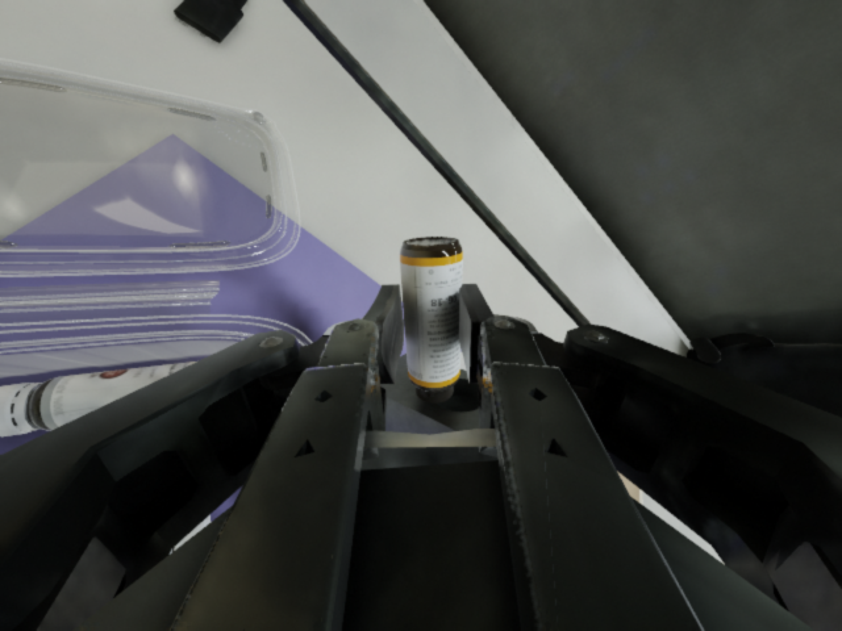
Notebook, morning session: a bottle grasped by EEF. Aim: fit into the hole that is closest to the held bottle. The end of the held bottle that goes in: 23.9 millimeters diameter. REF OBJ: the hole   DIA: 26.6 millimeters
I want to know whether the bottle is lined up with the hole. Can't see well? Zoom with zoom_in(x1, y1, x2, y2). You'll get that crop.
zoom_in(300, 210, 590, 500)
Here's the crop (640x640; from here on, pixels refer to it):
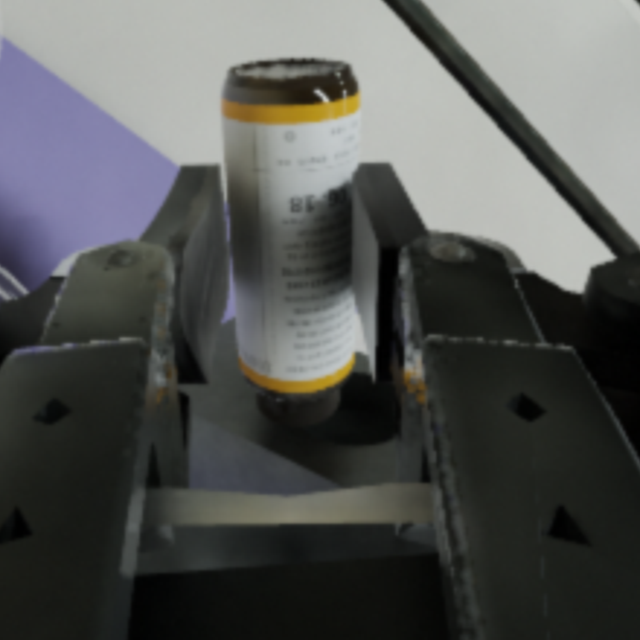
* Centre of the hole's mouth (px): [352, 405]
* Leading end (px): [297, 397]
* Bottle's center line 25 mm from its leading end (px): [294, 297]
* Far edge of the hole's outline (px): [349, 372]
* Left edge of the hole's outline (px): [291, 404]
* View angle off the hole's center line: 54 deg
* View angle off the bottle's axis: 51 deg
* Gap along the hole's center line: 3.0 mm
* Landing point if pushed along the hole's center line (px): [297, 408]

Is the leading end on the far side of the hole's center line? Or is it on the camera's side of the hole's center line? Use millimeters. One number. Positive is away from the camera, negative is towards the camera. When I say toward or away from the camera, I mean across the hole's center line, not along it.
-1.4

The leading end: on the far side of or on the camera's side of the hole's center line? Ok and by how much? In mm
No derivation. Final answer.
1.4 mm to the camera's side

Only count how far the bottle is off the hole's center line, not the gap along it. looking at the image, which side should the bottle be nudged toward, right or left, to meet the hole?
right

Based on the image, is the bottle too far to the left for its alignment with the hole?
Yes

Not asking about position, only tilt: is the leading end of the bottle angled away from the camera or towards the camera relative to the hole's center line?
Away

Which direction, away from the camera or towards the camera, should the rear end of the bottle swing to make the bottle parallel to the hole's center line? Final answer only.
Away
